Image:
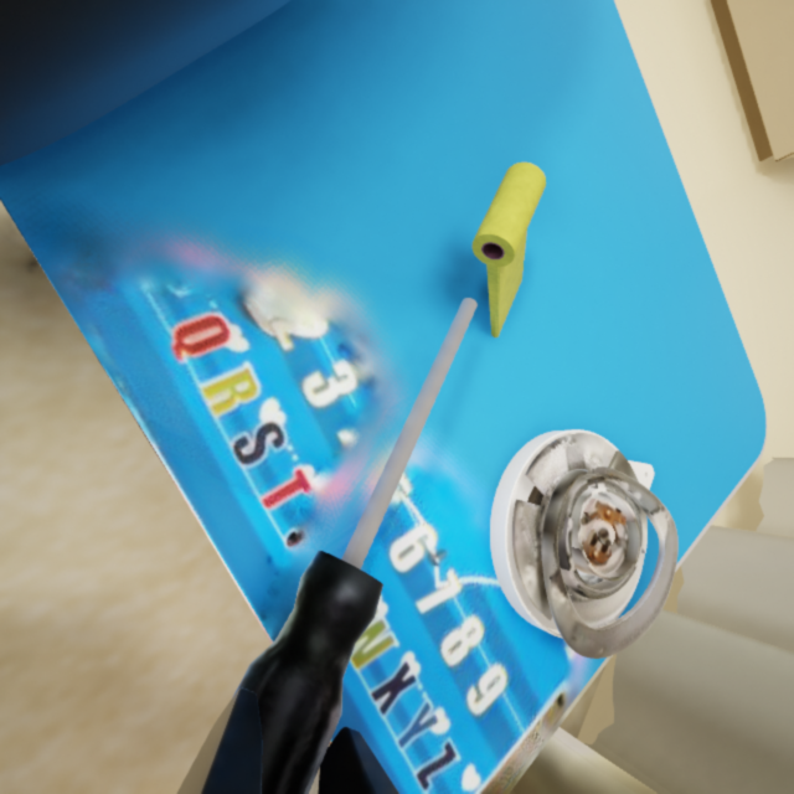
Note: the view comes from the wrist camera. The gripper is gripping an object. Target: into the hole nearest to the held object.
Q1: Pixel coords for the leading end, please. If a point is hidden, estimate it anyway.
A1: (470, 302)

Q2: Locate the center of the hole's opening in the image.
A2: (492, 251)

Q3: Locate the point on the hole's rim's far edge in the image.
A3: (489, 257)

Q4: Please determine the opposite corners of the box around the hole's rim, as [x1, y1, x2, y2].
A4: [483, 243, 502, 258]

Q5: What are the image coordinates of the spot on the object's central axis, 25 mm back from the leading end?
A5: (448, 350)

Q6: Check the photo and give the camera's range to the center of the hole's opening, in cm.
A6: 18.3 cm

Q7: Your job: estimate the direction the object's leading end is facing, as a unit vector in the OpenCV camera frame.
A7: [0.39, -0.80, 0.46]

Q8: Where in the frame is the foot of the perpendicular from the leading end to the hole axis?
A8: (472, 295)

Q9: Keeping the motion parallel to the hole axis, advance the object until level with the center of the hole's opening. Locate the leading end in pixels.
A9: (489, 260)

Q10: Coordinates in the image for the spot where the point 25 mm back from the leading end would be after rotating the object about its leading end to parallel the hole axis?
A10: (445, 355)

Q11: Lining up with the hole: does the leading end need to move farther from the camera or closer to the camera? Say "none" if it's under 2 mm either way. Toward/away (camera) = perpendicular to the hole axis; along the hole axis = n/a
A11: Closer

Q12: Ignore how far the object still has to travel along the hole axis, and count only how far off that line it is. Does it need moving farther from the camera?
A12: No.

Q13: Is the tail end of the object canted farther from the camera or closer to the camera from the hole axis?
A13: Closer

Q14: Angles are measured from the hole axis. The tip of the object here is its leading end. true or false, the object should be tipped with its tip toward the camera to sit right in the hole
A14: true
